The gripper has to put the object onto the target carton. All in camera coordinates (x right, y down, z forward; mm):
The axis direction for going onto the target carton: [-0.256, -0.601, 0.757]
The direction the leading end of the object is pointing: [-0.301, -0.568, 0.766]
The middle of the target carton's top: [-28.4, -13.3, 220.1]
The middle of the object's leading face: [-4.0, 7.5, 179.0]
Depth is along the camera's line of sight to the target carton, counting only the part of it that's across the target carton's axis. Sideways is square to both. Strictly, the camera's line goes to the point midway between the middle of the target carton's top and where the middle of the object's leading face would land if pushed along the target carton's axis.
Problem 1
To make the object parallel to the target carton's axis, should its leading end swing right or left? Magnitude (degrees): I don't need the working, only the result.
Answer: right, 3°

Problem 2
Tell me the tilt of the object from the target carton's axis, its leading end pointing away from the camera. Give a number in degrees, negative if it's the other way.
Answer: 1

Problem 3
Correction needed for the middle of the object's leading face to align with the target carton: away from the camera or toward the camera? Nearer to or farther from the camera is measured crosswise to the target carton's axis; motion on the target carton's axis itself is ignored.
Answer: away

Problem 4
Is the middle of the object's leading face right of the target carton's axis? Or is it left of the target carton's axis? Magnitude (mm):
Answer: right, 13.6 mm
